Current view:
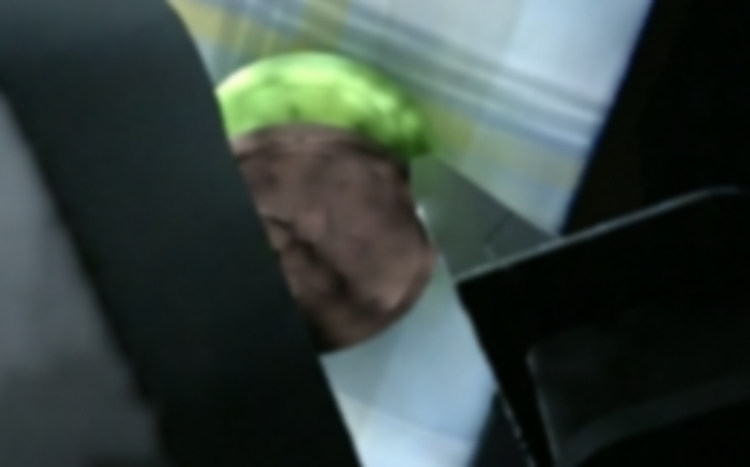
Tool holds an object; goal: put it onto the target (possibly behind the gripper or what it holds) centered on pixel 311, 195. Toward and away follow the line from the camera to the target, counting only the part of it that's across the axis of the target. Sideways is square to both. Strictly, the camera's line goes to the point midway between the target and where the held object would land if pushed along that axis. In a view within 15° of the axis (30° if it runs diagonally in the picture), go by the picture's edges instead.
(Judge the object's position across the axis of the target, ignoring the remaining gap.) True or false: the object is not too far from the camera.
False
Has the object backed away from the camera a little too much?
Yes
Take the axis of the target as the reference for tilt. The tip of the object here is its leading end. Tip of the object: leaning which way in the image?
Left
